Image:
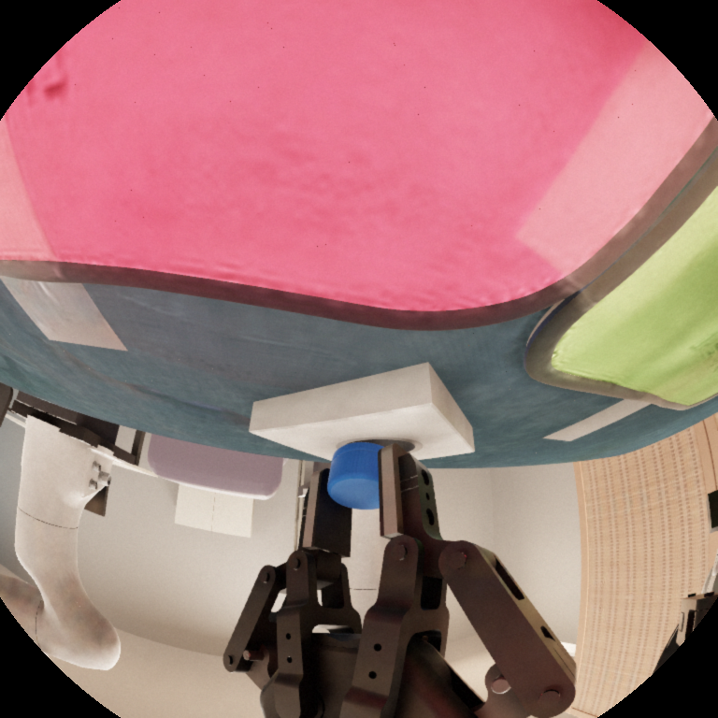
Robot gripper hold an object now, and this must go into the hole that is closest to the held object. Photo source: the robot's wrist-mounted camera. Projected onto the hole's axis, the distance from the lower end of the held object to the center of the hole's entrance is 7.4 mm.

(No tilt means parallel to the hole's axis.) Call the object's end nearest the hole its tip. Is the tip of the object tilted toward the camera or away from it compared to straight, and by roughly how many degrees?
Away from the camera, 27°

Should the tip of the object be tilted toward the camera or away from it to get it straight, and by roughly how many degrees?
Toward the camera, 27°

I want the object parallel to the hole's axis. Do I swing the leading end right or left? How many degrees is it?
4° left

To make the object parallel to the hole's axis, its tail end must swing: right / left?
Right
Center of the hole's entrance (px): [379, 448]
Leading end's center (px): [365, 462]
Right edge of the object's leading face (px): [399, 464]
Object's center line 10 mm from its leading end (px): [363, 481]
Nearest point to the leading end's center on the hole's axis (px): [379, 463]
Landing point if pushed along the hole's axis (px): [365, 446]
